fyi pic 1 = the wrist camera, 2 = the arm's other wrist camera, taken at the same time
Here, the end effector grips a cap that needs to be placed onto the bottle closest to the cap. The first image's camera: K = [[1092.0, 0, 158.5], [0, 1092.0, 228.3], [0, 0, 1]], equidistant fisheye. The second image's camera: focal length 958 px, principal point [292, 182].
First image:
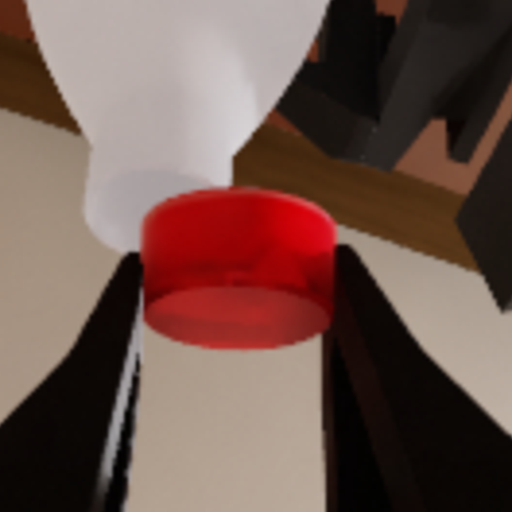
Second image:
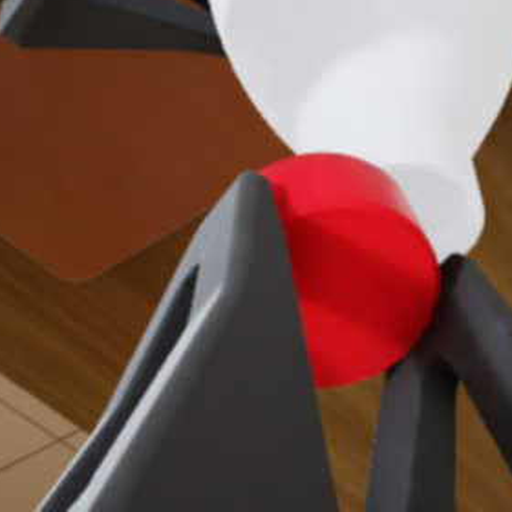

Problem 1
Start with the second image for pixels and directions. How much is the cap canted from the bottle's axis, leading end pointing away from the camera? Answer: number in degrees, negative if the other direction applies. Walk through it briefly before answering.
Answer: If it were straight, the cap would be seen about 43° from end-on
It's seen about 31° from end-on
Its rear end leans 43 - 31 = 12° closer to the camera, so its leading end points farther from the camera
Answer: +12
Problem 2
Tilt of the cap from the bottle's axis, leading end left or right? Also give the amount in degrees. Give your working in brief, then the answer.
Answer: Leading end at [314, 245]
10 mm back along its center line: [326, 281]
If it were straight, that would be at [317, 294]
The difference has a component of 10.8 px right
At about 7.08 px/mm, that's 10.8 / 7.08 = 1.5 mm
Its rear end leans asin(1.5 / 10) = 9° that way, so its leading end points left
Answer: left, 9°
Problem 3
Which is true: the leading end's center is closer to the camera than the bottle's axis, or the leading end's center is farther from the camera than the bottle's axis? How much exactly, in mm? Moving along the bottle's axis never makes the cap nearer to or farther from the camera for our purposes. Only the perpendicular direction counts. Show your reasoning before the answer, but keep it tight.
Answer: The second image: leading end at [314, 245], bottle at [405, 223]
The first image: leading end at [238, 230], bottle at [156, 214]
Let g be the gap along the axis, d the offset away from the second image's camera, and s the offset to the right in the second image
s ≈ -14.1 mm
In the second image it looks 1.3 mm out along the axis: 0.67 g + 0.74 d + 0.05 s = 1.3
In the first image it looks 1.4 mm out along the axis: 0.76 g - 0.5 d + 0.42 s = 1.4
Solving: g = 7.2 mm, d = -3.8 mm
Answer: closer, 3.8 mm
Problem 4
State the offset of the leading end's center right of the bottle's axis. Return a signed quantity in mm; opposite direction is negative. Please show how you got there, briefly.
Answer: Leading end at [314, 245], bottle at [405, 223]
Gap along the axis ≈ 7.1 mm
Pushed straight on, it lands at [313, 214]
Its miss has a component of 90.7 px left
Scale that way ≈ 6.41 px/mm
Offset = 90.7 / 6.41 = 14.1 mm
Answer: -14.1
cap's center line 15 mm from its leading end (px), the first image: [236, 318]
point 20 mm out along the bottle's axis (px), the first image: [148, 312]
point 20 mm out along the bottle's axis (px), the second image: [420, 318]
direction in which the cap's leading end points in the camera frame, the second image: [-0.14, -0.44, 0.89]
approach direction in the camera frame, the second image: [-0.01, -0.63, 0.77]
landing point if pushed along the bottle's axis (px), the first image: [239, 196]
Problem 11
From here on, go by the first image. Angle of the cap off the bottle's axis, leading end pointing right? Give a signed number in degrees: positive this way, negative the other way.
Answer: 0
